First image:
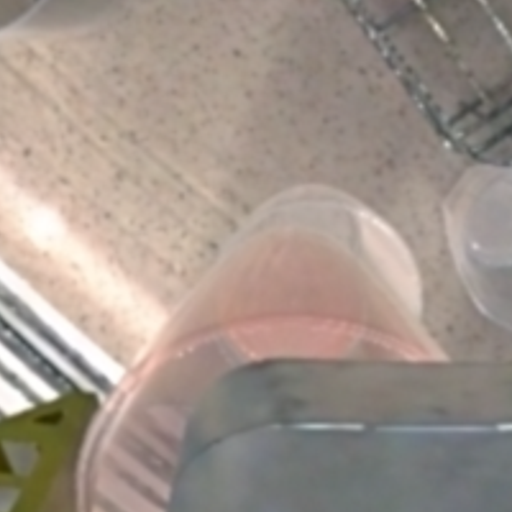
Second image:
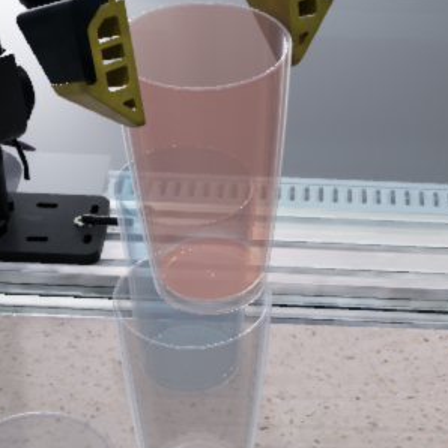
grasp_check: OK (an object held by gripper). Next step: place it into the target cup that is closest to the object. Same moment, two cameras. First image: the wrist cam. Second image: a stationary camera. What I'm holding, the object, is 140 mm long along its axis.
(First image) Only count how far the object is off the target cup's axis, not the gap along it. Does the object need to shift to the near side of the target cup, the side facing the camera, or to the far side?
far

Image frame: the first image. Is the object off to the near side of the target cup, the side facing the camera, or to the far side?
near

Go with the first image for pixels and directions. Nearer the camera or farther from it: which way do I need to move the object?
Farther from it.

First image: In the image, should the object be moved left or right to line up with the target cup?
Right

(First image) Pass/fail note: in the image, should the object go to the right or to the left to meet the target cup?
To the right

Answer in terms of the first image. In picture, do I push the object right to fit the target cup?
Yes
